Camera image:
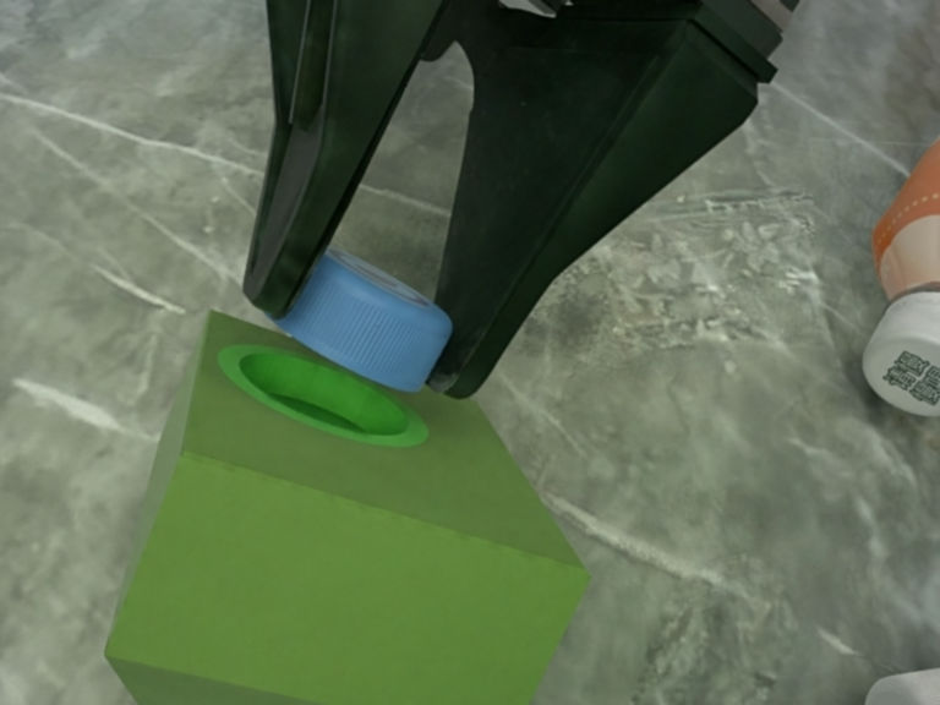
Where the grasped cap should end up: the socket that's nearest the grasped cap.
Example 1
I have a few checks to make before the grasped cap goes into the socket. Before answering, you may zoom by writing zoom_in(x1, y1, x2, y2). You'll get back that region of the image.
zoom_in(80, 180, 470, 570)
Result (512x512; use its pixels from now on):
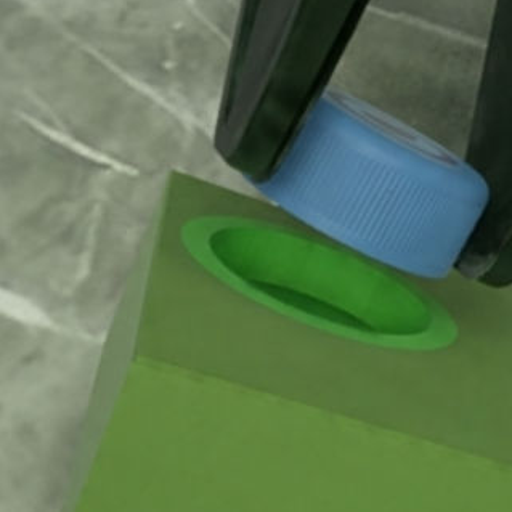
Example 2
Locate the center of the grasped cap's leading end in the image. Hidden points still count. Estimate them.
[343, 216]
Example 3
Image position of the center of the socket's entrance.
[323, 279]
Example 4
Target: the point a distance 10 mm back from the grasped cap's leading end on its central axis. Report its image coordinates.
[377, 153]
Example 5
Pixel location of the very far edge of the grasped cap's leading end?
[350, 197]
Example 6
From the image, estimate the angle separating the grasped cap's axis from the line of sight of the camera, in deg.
80 deg
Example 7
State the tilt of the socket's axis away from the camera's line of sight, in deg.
73 deg
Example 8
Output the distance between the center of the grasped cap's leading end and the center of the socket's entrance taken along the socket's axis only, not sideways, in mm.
11.4 mm
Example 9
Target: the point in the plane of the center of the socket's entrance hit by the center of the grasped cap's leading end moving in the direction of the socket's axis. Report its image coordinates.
[312, 289]
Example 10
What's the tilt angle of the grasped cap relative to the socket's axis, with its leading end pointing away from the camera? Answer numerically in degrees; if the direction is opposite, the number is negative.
-3
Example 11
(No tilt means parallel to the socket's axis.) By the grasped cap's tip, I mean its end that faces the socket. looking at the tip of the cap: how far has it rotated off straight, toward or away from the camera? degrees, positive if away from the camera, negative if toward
-3°
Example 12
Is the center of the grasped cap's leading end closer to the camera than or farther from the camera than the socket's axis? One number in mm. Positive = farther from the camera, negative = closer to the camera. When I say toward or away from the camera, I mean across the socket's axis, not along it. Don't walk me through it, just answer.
-6.4
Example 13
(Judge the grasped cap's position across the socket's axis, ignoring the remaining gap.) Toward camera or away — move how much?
6.4 mm away from the camera.
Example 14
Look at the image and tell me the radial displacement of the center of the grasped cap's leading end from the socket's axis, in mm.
6.5 mm
